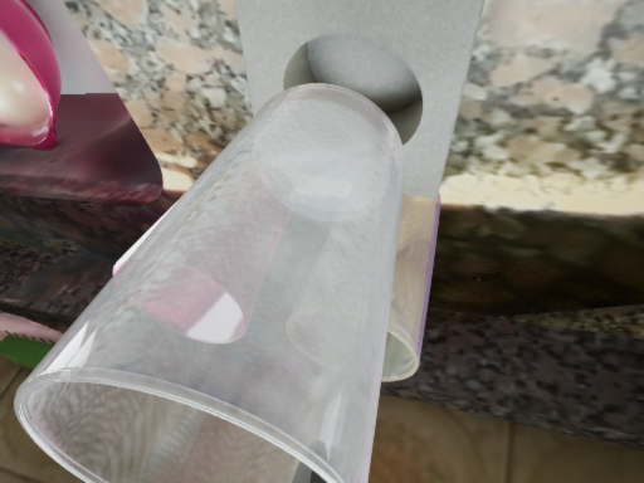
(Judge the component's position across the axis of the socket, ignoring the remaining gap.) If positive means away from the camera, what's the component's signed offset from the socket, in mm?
-11.3 mm
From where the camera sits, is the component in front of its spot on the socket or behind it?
in front
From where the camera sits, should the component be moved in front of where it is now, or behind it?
behind
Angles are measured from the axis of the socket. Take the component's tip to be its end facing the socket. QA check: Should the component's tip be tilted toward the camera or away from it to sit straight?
The tip should be tilted 9.9° toward the camera.
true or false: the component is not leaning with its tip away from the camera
false
